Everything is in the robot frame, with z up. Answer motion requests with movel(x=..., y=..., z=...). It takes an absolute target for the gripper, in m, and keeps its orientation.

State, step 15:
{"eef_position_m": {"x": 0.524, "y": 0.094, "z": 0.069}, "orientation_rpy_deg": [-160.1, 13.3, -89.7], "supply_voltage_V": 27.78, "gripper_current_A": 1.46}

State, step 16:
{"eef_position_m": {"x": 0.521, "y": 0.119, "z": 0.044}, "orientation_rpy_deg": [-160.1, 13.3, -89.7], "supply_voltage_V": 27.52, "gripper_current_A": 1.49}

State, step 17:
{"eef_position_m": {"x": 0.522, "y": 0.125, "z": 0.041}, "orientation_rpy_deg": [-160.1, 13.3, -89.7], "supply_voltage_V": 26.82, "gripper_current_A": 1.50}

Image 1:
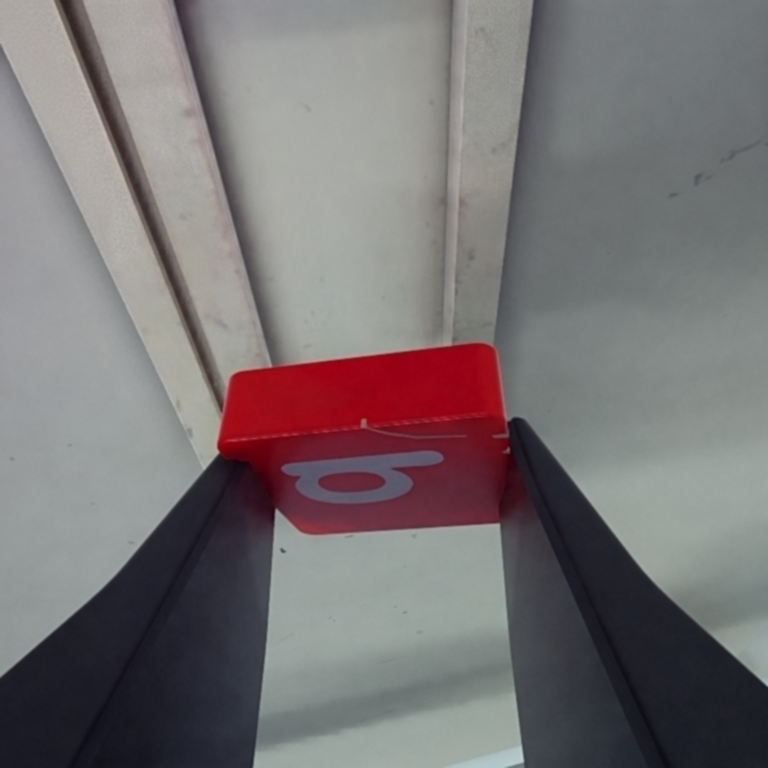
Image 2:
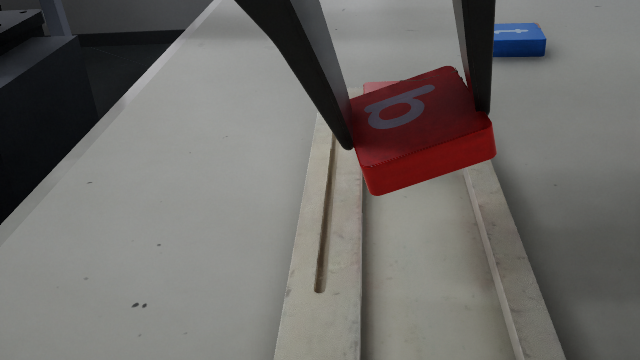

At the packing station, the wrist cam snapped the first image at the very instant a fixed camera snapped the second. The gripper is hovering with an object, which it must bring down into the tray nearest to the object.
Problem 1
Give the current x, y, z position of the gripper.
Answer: {"x": 0.522, "y": 0.125, "z": 0.041}
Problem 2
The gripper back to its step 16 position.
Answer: movel(x=0.521, y=0.119, z=0.044)
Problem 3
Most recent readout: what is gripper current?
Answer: 1.50 A
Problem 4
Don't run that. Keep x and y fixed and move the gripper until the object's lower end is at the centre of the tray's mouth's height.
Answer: movel(x=0.522, y=0.125, z=0.013)
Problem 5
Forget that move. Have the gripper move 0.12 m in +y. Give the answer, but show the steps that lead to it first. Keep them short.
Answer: Now at {"x": 0.522, "y": 0.125, "z": 0.041}
Move by {"x": 0.000, "y": 0.120, "z": 0.000}
x: 0.522 + 0.000 = 0.522
y: 0.125 + 0.120 = 0.245
z: 0.041 + 0.000 = 0.041
Final answer: movel(x=0.522, y=0.245, z=0.041)
